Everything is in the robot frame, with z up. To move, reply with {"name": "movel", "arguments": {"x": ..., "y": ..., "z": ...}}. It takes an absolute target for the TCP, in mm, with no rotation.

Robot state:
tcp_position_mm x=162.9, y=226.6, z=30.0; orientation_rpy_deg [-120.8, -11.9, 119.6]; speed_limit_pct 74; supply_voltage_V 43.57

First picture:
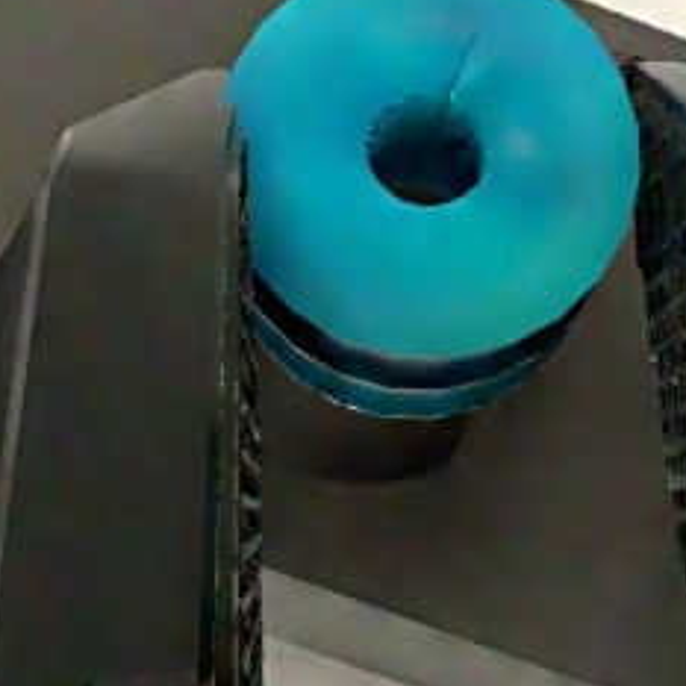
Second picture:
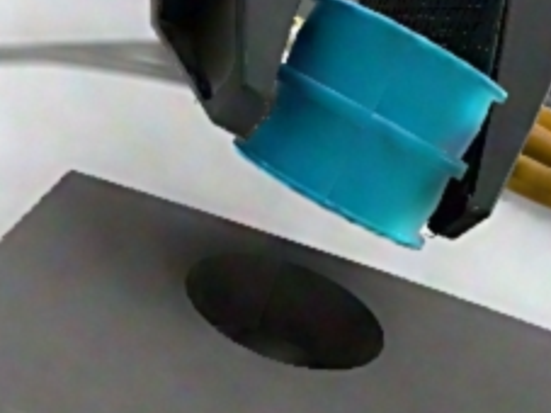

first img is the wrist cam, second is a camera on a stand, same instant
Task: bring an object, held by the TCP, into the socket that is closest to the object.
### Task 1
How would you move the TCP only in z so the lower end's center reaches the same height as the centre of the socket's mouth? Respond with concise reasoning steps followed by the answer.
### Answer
Now at x=162.9, y=226.6, z=30.0
Move by x=0.0, y=0.0, z=-12.8
x: 162.9 + 0.0 = 162.9
y: 226.6 + 0.0 = 226.6
z: 30.0 - 12.8 = 17.2
Answer: {"name": "movel", "arguments": {"x": 162.9, "y": 226.6, "z": 17.2}}

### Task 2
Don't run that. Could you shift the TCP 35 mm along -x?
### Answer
{"name": "movel", "arguments": {"x": 127.9, "y": 226.6, "z": 30.0}}
